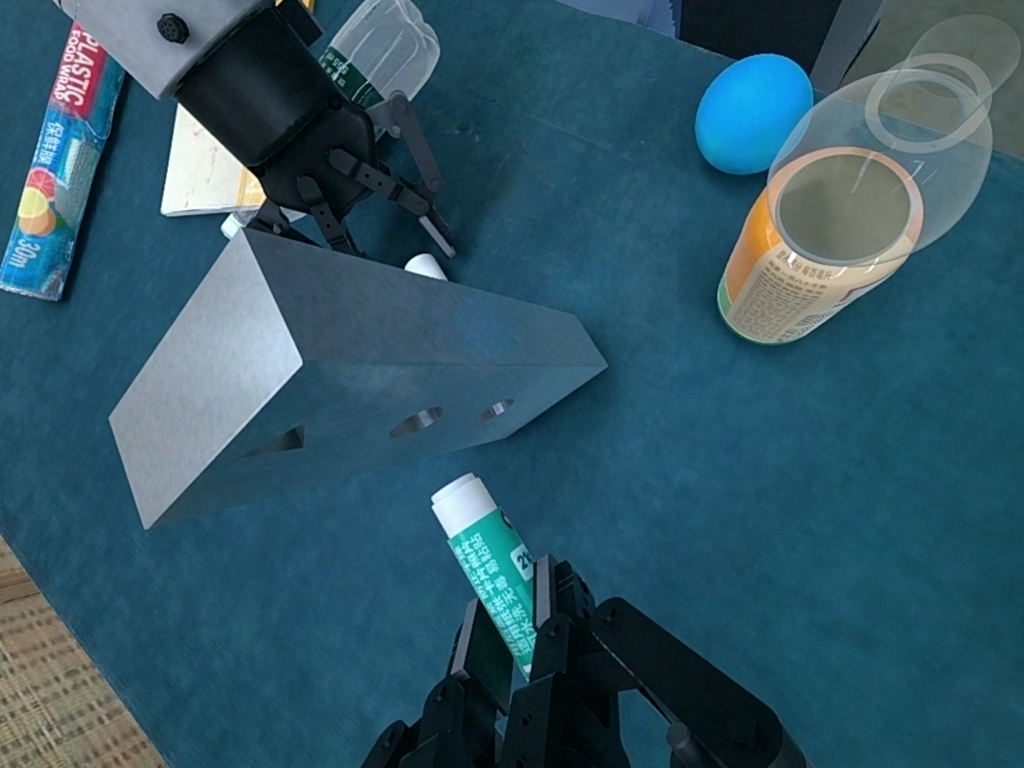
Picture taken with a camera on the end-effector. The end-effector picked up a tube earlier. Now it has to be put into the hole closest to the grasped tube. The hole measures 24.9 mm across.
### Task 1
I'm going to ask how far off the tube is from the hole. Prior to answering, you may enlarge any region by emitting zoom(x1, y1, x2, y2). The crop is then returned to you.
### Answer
zoom(280, 380, 640, 740)
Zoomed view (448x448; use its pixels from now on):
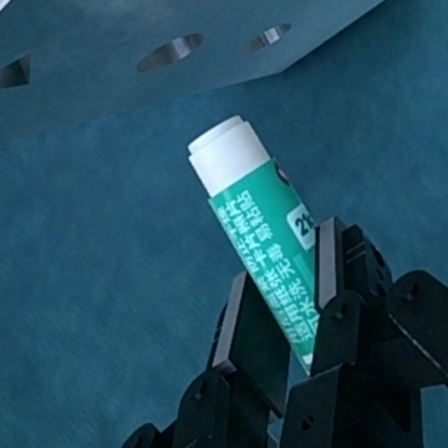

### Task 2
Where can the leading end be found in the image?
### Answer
[213, 131]

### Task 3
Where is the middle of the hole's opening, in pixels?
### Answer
[171, 53]

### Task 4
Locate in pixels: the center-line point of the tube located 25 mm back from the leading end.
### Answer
[255, 201]

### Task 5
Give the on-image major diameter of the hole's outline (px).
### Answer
76

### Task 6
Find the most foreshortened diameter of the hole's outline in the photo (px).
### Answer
20

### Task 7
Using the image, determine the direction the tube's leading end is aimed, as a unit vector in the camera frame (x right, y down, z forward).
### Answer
[-0.54, -0.82, 0.21]

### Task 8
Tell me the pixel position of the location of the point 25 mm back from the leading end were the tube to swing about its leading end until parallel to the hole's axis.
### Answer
[251, 203]

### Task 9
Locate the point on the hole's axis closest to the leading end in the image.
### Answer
[212, 133]

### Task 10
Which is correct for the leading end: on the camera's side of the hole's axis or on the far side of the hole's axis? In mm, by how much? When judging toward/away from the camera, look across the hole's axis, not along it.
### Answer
2.0 mm to the camera's side
